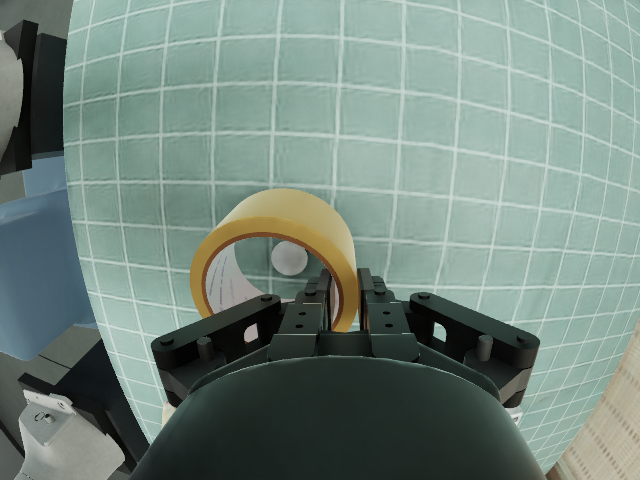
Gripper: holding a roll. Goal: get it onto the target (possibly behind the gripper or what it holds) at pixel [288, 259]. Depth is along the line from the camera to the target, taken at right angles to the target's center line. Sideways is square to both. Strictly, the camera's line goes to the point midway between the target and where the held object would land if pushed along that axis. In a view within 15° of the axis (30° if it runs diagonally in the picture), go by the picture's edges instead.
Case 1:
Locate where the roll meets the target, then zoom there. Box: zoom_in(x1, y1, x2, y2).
zoom_in(190, 160, 390, 360)
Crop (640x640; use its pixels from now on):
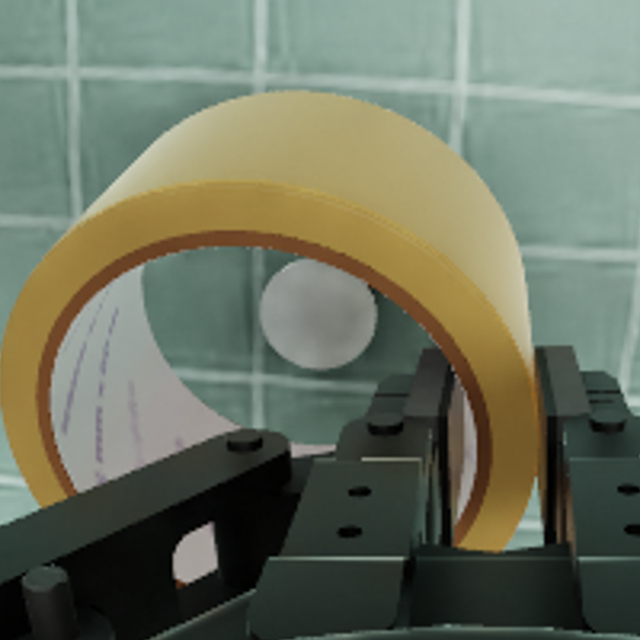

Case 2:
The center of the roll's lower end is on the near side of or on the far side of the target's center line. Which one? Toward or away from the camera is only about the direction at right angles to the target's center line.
near side

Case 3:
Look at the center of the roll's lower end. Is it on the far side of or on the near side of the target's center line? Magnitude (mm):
near side, 12.2 mm

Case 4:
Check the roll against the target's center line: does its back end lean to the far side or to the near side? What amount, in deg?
far side, 7 degrees

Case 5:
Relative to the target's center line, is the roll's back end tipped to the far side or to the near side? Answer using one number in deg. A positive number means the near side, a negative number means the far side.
-7

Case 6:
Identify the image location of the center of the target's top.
(316, 319)

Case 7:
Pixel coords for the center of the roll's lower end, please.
(305, 303)

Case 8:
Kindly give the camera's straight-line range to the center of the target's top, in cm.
23.9 cm

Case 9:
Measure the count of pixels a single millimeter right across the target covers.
4.1

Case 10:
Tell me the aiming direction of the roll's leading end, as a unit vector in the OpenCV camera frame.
[0.06, -0.40, 0.91]

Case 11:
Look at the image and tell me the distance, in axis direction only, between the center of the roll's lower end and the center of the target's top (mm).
24.0 mm

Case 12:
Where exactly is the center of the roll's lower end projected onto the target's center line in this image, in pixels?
(302, 357)

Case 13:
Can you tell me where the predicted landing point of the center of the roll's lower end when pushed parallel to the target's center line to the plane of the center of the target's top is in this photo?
(319, 269)

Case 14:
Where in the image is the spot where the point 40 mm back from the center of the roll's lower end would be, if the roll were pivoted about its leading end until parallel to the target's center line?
(275, 379)
